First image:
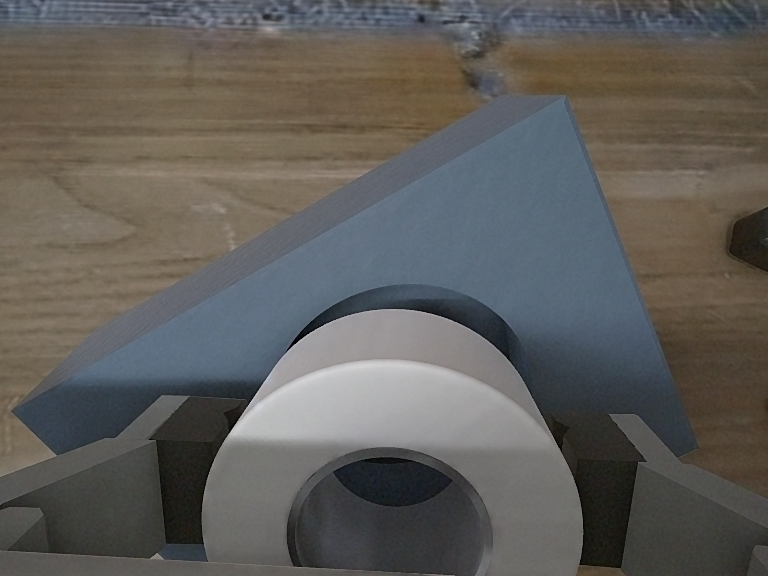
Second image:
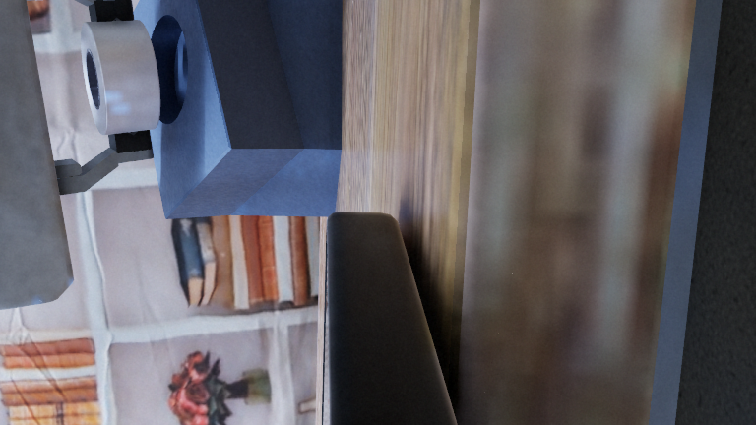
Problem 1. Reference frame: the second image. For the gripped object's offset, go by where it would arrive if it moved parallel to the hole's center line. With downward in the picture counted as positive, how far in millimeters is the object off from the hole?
+3.2 mm
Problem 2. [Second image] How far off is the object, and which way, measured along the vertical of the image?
3.2 mm toward the bottom
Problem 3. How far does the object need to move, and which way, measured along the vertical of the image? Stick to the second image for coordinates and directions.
3.2 mm toward the top
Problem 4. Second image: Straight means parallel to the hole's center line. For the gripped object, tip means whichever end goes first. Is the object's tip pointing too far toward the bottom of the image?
No
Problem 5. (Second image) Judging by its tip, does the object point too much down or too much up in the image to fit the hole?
up
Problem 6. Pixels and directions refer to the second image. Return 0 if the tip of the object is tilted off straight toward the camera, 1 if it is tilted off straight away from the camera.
0
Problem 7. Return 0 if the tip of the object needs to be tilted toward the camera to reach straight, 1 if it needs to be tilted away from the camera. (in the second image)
1
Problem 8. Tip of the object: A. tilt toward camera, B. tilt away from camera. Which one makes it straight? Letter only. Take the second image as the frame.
B
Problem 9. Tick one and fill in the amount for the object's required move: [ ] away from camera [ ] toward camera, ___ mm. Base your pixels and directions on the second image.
Away from camera, 1.1 mm
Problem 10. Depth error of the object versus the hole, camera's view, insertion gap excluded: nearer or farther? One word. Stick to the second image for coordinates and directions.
nearer
